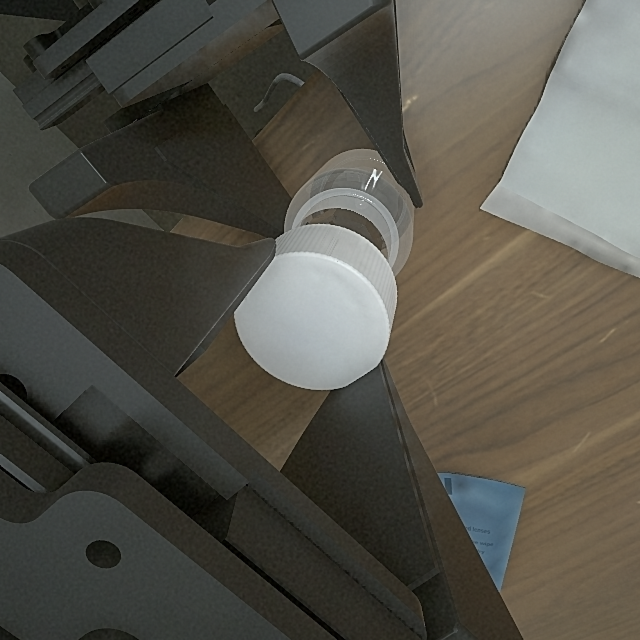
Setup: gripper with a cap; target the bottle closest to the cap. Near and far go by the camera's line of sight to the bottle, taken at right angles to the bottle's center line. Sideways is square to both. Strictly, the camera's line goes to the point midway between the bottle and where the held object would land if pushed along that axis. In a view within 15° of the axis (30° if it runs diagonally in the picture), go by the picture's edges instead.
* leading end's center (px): (325, 291)
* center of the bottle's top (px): (337, 256)
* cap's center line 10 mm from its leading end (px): (316, 310)
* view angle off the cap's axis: 30°
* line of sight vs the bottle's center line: 21°
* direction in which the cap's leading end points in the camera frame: [0.21, -0.50, 0.84]
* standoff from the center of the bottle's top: 32.1 mm
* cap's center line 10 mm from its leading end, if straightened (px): (318, 307)
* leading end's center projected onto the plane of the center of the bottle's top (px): (341, 252)
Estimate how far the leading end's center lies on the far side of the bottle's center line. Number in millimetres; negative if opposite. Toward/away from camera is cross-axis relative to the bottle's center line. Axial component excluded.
-1.9
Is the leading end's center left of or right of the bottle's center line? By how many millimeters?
0.6 mm right
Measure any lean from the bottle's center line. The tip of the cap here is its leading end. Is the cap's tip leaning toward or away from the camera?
It's leaning toward the camera.
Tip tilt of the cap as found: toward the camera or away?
As found, the tip is tilted 5° toward the camera.
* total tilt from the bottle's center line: 5°
